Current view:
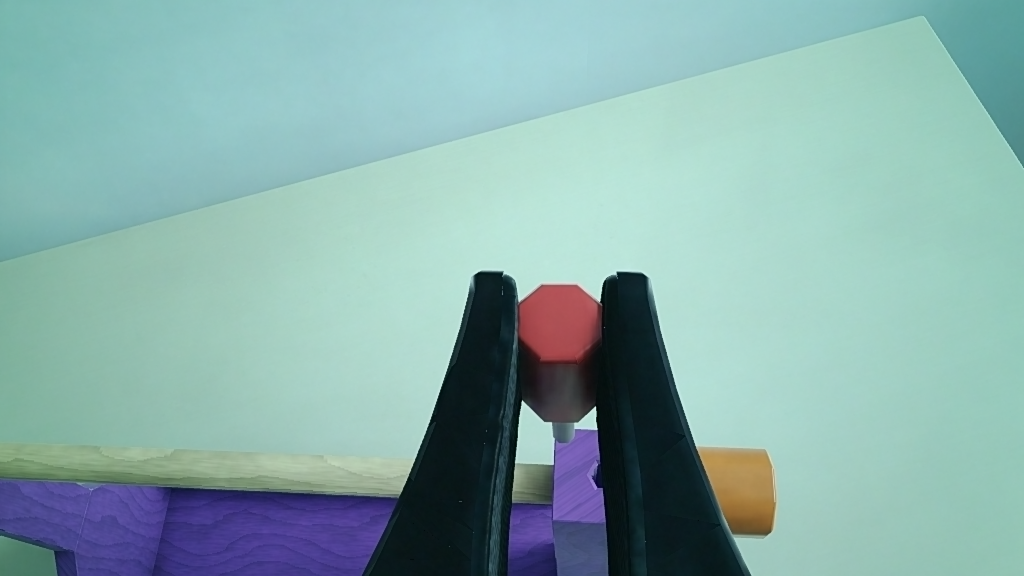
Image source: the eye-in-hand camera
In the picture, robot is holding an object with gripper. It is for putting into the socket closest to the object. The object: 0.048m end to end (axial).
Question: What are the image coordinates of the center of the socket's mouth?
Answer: [604, 475]
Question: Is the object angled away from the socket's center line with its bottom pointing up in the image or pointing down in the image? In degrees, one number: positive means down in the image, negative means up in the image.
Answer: 5
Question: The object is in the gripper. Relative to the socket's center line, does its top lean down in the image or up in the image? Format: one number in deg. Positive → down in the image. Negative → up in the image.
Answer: -5
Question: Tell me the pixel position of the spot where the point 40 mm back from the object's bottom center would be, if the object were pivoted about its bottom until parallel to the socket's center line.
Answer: [562, 364]
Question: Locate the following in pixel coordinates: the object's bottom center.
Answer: [564, 438]
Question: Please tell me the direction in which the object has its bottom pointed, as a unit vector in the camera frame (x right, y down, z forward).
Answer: [0.07, 0.50, 0.86]
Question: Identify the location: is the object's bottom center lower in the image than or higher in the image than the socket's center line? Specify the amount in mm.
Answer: Lower, 2.7 mm
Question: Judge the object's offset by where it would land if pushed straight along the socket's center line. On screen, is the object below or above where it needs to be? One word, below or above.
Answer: below
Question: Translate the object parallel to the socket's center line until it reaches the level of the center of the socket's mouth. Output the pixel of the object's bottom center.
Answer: [565, 487]
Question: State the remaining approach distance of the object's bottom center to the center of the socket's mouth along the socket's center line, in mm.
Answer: Unclear from nearly end-on: about 30 to 52 mm. A side view would settle it.
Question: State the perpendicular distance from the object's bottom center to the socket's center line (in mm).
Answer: 9.6 mm
